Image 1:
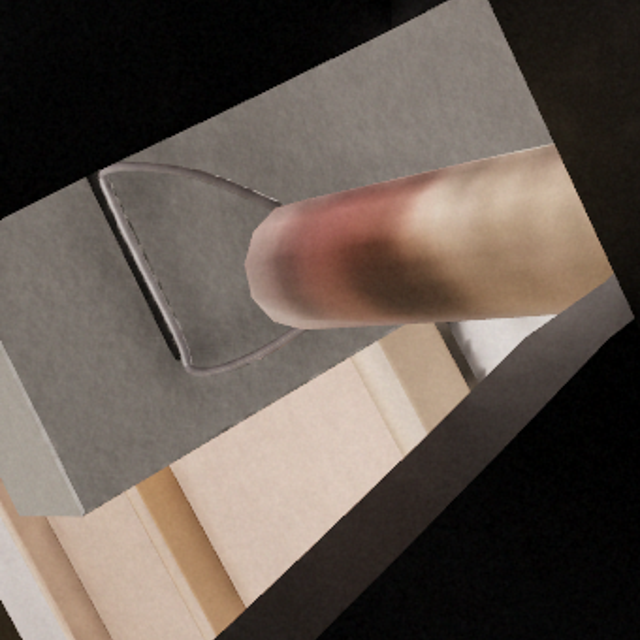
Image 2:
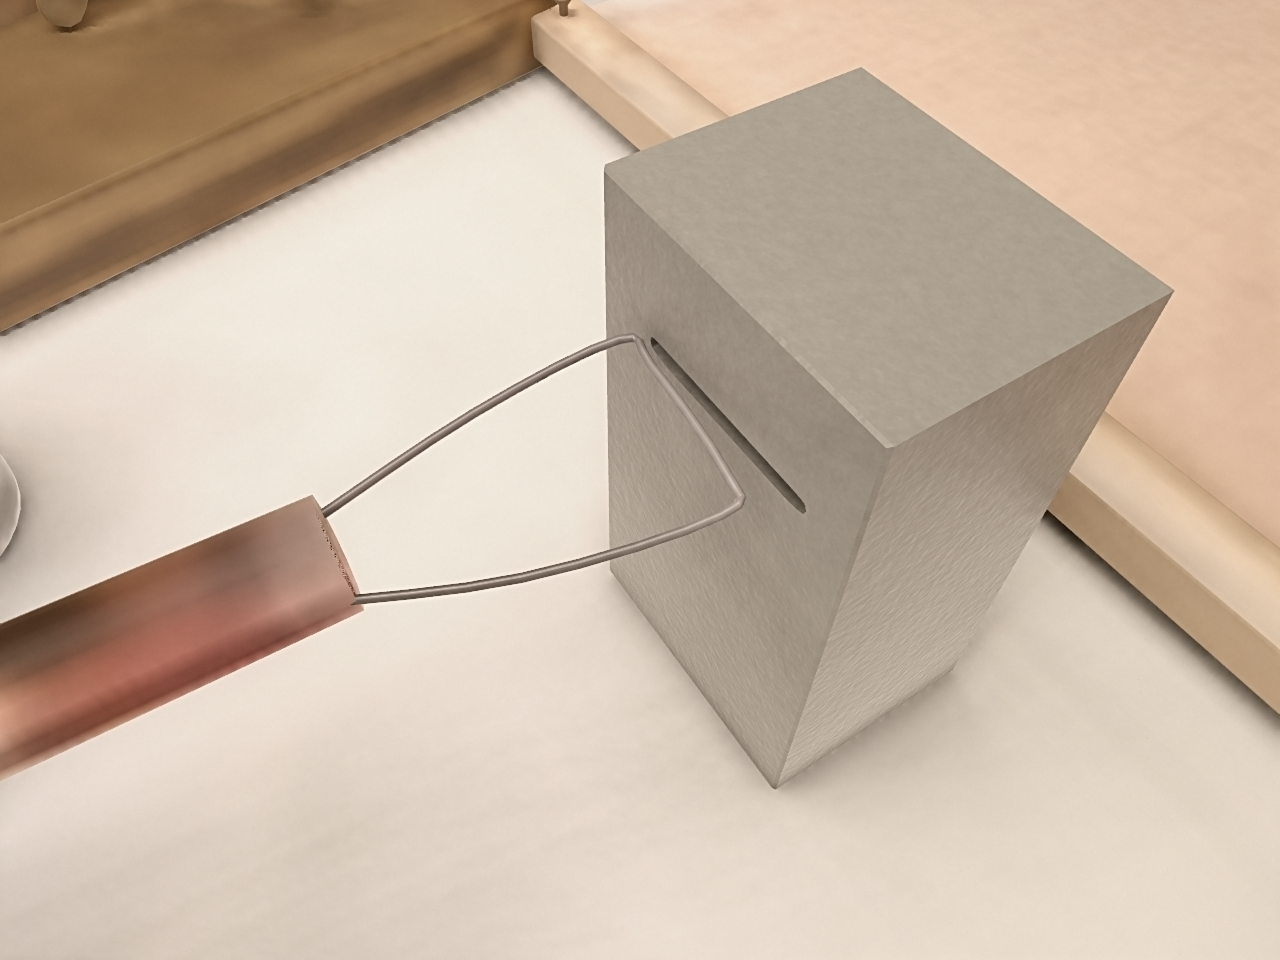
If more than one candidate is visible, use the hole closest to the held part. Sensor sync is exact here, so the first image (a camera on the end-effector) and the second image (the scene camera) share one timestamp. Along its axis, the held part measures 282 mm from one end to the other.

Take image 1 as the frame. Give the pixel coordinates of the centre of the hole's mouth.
(134, 252)
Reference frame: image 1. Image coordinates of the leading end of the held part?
(143, 274)
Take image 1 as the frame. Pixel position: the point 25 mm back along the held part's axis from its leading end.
(211, 263)
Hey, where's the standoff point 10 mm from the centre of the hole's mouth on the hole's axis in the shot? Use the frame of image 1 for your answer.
(151, 244)
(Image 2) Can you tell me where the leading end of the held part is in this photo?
(692, 408)
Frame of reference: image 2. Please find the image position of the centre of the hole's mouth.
(722, 421)
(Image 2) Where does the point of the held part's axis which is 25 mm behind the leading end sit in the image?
(532, 480)
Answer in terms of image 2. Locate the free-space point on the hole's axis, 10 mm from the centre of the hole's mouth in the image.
(664, 451)
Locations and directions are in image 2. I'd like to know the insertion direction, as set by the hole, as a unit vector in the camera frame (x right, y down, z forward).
[0.84, -0.43, 0.34]
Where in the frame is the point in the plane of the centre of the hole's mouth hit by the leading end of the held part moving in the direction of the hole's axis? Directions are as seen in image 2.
(708, 401)
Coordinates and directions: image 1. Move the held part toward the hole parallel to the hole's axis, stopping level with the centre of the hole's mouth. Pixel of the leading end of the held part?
(139, 276)
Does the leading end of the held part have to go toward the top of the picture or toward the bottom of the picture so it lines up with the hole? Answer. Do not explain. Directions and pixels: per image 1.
up
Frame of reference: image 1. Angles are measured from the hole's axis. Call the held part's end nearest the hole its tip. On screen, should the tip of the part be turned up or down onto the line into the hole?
down
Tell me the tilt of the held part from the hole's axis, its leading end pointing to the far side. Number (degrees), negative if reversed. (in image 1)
-5.3
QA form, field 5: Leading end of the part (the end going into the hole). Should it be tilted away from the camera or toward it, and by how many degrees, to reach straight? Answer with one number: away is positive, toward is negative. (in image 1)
5.3°
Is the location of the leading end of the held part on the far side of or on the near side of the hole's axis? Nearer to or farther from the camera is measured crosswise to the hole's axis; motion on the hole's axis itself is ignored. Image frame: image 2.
far side
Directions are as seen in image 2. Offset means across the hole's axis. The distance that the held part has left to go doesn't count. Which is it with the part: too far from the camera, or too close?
Too far from the camera, 1 mm.
